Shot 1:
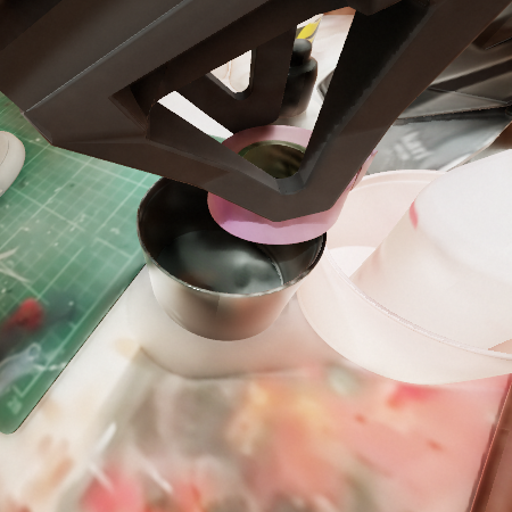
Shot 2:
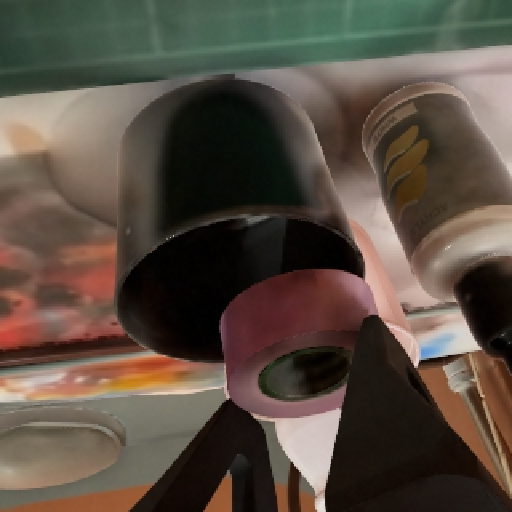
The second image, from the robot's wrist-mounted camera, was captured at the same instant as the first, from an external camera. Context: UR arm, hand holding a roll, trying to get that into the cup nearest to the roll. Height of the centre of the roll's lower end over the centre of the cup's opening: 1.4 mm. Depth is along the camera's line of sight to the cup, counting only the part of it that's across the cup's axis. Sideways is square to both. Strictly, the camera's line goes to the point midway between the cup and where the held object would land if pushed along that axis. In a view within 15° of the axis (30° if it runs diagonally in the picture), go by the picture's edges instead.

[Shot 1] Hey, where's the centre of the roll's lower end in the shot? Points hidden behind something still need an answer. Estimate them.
[267, 199]

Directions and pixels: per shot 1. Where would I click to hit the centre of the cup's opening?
[221, 216]

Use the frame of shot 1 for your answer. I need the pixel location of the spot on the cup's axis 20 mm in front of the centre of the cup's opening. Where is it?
[225, 180]

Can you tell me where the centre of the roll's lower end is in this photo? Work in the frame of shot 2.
[297, 316]

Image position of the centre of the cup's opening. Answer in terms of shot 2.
[243, 298]

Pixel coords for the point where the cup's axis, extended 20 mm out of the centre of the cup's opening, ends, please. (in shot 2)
[255, 367]

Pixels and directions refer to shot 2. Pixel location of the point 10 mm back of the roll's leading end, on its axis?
[305, 348]

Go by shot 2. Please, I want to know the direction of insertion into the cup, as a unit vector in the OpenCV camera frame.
[-0.17, -0.73, 0.66]

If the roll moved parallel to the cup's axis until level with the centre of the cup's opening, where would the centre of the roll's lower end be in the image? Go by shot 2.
[296, 312]

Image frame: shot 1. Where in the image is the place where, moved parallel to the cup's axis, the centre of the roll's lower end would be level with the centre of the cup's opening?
[266, 201]

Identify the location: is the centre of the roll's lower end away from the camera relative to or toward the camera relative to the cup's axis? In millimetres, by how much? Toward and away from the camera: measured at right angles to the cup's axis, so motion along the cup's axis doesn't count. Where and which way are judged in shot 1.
away, 10.9 mm

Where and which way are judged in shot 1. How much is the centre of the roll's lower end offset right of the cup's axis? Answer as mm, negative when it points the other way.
13.9

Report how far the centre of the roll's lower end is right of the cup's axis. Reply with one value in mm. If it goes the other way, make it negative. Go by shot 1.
13.9

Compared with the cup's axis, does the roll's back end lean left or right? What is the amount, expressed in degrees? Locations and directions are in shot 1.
left, 2°

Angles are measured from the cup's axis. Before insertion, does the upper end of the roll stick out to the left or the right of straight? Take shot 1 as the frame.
left

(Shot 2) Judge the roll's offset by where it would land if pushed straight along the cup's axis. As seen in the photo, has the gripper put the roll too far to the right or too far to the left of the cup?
It has put it too far to the right.
